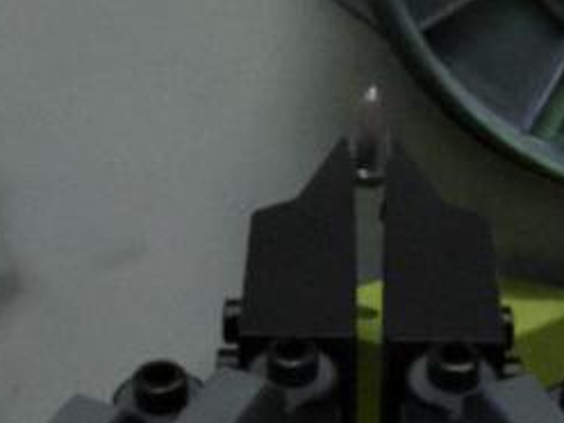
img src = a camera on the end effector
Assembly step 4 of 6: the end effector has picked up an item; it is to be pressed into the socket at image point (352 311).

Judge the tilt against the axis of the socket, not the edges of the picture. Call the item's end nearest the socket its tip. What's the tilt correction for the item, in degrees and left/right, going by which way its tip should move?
2° right
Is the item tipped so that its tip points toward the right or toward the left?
Its tip points toward the left.
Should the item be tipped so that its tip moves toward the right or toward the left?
Its tip should move toward the right.
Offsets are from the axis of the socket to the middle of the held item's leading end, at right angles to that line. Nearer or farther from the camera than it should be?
nearer
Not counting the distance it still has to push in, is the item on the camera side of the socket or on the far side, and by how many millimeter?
On the camera side, 8.1 mm.
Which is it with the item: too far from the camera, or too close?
Too close to the camera, 8.1 mm.
